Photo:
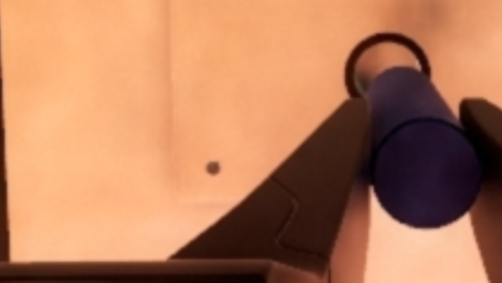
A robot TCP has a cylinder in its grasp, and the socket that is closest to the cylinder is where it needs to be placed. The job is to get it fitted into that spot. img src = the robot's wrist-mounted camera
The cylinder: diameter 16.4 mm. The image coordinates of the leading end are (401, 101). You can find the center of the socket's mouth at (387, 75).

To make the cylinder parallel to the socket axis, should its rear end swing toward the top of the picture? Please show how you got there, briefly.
Leading end at (401, 101)
30 mm back along its center line: (414, 138)
If it were straight, that would be at (413, 151)
The difference has a component of 12.9 px toward the top of the picture
At about 5.53 px/mm, that's 12.9 / 5.53 = 2.3 mm
Its rear end leans asin(2.3 / 30) = 4° that way, so its leading end points toward the bottom of the picture
=> No
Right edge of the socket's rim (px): (421, 75)
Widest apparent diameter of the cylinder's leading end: 73 px
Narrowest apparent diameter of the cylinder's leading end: 72 px
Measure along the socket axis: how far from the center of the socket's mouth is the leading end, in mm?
Can't tell exactly when looking along the axis: about 12 to 29 mm. A side view would help.
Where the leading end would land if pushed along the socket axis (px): (396, 81)
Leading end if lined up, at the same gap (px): (391, 95)
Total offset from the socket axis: 2.8 mm
